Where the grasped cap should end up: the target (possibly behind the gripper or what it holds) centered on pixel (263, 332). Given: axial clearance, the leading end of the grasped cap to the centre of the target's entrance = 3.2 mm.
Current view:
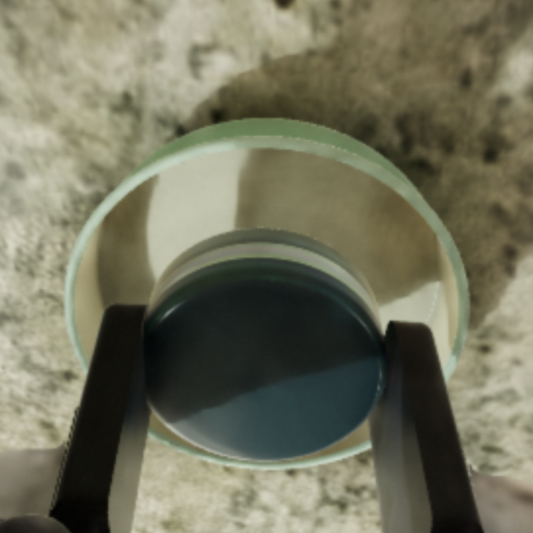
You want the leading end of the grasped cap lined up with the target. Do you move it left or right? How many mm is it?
Right, 0.3 mm
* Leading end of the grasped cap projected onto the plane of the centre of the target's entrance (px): (263, 317)
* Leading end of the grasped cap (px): (262, 327)
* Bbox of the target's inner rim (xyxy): [74, 150, 460, 464]
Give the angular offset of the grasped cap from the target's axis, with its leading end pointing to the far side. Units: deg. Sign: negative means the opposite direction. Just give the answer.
-1
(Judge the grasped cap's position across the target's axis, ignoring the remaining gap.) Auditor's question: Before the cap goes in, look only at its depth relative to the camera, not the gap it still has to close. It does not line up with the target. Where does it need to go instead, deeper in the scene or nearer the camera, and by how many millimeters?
Deeper in the scene, 3.5 mm
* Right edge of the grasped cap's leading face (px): (377, 334)
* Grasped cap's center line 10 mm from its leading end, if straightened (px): (260, 364)
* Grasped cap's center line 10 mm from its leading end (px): (260, 365)
